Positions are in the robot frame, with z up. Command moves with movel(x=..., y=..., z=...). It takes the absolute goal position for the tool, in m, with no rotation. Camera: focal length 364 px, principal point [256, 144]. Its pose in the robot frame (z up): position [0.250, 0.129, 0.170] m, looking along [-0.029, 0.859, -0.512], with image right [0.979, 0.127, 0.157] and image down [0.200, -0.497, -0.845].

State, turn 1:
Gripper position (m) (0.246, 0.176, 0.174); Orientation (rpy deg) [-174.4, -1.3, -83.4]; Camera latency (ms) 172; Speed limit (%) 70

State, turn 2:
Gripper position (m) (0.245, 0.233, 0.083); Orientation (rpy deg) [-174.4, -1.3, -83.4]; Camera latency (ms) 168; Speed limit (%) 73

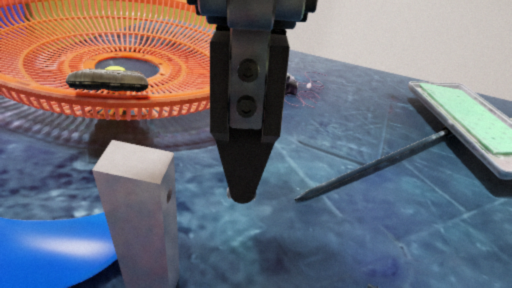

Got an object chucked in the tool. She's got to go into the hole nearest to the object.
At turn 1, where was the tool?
(0.246, 0.176, 0.174)
